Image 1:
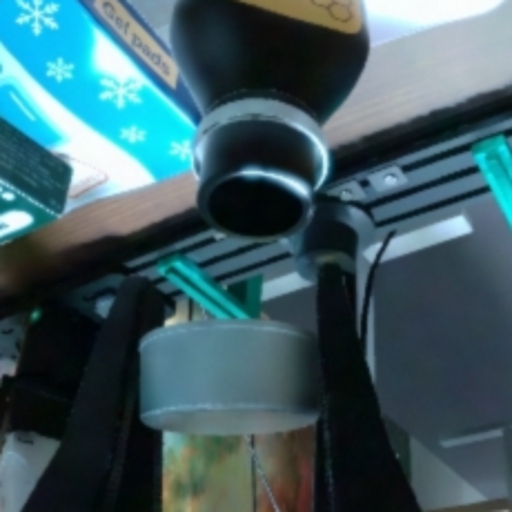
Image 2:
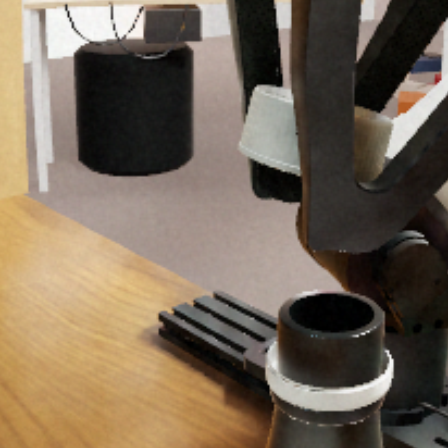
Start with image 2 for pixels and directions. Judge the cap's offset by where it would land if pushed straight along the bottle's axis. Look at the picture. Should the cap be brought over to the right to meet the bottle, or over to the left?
right

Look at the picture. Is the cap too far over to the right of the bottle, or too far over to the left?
left

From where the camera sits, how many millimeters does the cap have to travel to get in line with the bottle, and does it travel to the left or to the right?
6.2 mm, to the right

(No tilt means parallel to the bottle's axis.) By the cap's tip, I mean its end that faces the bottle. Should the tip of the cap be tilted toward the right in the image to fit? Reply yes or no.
yes

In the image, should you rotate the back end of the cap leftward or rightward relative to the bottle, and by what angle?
Leftward, 12°

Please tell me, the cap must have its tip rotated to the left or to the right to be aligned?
To the right.

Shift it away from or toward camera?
Away

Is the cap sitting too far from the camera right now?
No

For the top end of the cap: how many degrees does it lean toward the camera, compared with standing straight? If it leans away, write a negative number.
-8°

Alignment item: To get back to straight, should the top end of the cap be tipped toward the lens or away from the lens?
The top end should be tipped 8° toward the lens.
